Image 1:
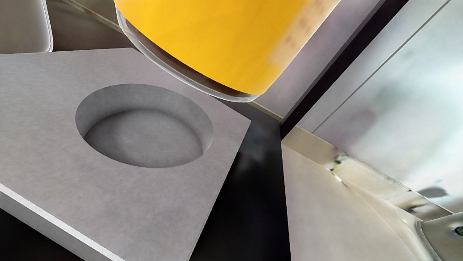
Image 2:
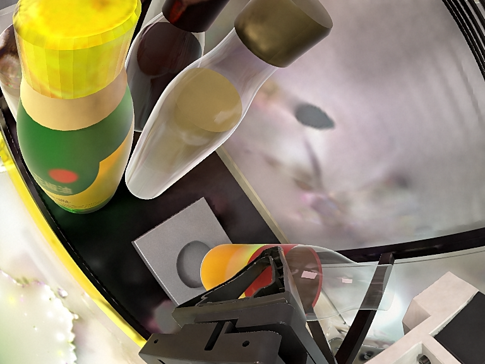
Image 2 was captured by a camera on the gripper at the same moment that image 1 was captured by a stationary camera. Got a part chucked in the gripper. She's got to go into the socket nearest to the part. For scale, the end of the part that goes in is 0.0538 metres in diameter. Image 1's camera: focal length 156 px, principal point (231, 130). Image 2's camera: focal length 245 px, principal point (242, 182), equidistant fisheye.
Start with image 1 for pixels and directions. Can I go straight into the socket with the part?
No. Swing the part's rear end 7.0° left, pivoting on its leading end. Shift the part 9.5 mm left. Then push it straight in.
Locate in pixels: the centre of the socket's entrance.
(158, 117)
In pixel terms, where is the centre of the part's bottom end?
(199, 59)
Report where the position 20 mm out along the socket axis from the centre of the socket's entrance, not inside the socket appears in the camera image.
(166, 79)
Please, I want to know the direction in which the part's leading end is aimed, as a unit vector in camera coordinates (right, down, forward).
[-0.53, 0.67, 0.51]
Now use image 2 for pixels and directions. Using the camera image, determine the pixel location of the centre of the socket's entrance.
(200, 265)
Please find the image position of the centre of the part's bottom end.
(221, 270)
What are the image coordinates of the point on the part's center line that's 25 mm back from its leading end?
(237, 273)
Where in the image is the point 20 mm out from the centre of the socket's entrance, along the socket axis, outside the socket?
(208, 266)
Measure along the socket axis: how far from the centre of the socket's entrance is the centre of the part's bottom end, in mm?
31.9 mm
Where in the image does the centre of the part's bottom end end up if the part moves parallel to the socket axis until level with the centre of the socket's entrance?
(207, 269)
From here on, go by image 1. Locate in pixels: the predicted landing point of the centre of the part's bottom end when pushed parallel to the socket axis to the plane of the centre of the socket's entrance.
(179, 122)
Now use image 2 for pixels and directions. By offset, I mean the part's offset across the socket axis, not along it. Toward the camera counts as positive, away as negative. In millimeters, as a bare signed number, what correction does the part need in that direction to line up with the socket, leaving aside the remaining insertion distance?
8.9
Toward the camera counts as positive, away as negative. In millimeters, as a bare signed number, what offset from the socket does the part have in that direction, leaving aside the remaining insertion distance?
-8.9
